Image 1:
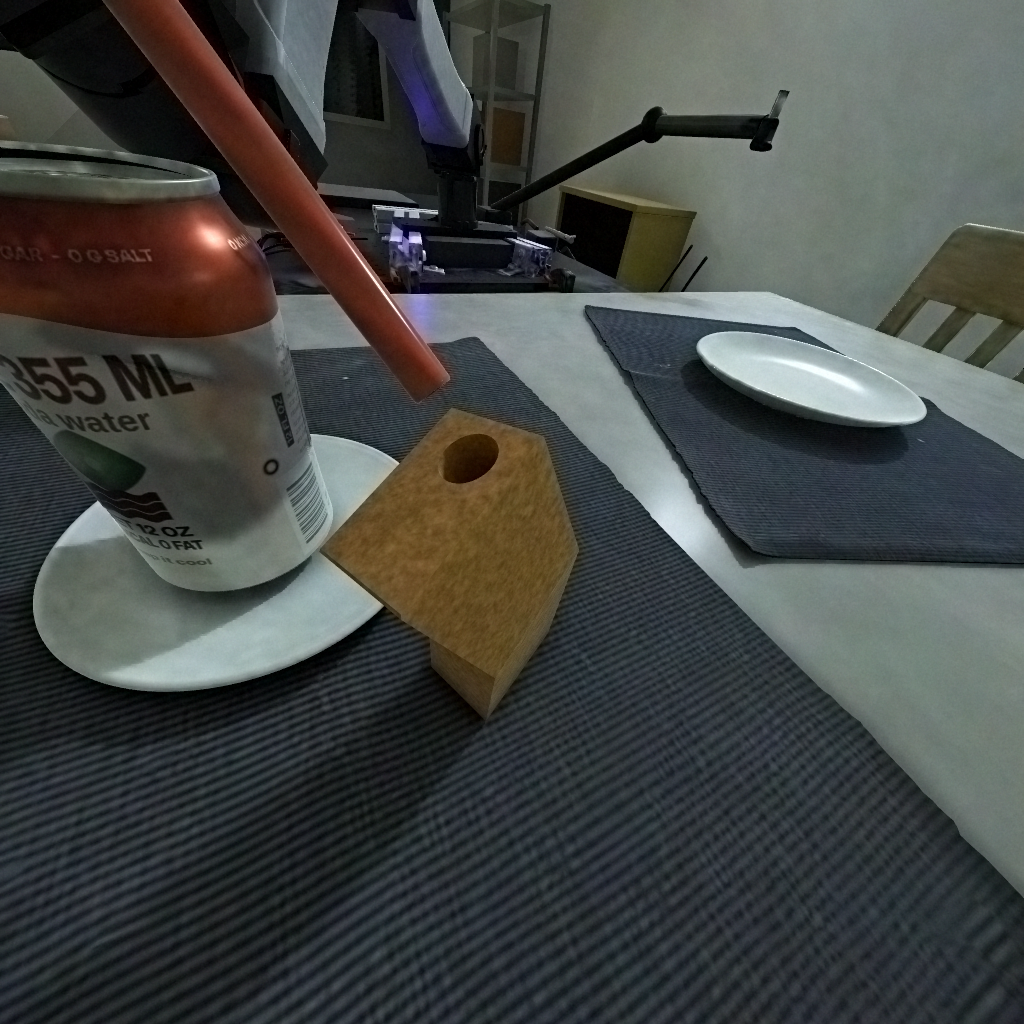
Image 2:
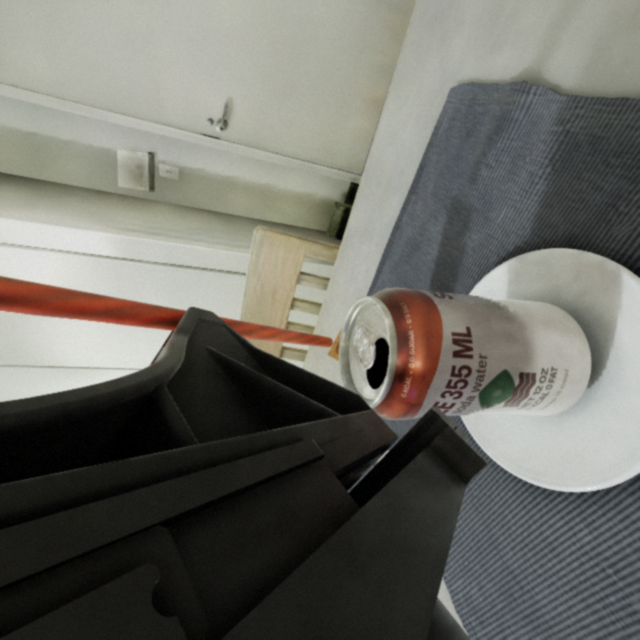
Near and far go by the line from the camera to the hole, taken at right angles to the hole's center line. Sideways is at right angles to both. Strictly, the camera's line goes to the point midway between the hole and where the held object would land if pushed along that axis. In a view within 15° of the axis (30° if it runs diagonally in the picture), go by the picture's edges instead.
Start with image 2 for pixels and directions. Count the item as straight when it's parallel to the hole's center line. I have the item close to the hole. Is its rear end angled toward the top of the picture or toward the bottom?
Bottom
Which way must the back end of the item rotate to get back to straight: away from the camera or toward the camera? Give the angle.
Away from the camera, 33°
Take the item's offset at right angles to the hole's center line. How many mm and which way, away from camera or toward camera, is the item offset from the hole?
2.4 mm toward the camera.
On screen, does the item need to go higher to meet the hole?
Yes
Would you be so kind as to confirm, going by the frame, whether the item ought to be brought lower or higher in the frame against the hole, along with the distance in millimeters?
Higher, 1.9 mm
